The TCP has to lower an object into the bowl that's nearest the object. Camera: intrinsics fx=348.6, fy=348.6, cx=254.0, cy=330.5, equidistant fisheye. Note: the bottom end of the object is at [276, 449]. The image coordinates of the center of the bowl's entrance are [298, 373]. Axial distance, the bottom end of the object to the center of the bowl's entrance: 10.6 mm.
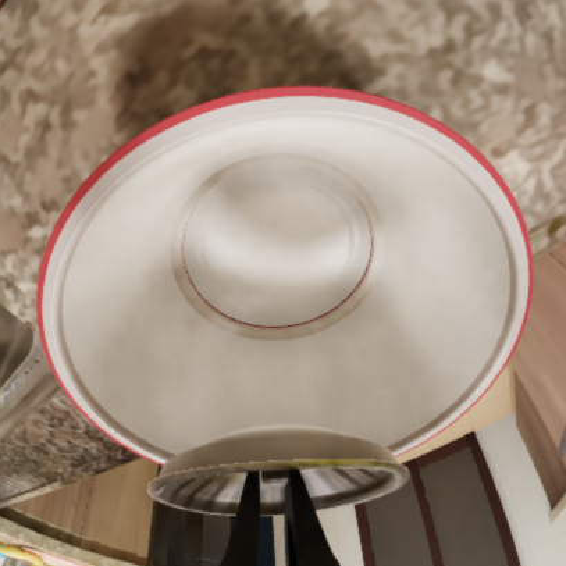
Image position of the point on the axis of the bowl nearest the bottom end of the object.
[302, 402]
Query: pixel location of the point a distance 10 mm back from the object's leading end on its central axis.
[278, 477]
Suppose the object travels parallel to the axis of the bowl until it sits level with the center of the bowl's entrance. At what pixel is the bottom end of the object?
[274, 424]
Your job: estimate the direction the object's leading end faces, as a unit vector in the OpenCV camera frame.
[-0.02, -0.79, 0.61]
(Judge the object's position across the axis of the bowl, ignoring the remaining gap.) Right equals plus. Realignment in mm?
9.4 mm
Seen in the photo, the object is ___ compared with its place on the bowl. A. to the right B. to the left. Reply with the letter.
B
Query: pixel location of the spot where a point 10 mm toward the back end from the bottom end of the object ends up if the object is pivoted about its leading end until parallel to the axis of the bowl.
[278, 476]
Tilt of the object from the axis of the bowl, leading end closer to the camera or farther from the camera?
closer
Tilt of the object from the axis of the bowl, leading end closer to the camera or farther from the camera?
closer
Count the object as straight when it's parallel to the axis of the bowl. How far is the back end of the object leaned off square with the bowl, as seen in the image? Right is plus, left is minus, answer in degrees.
-2°
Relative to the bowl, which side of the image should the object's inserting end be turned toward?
Left
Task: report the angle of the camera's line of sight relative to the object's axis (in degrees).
72
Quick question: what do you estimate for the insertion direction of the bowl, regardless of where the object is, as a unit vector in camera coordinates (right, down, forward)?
[-0.03, -0.67, 0.74]
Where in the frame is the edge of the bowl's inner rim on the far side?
[303, 472]
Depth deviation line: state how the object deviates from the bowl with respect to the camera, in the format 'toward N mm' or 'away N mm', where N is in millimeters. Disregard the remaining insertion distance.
away 26.5 mm
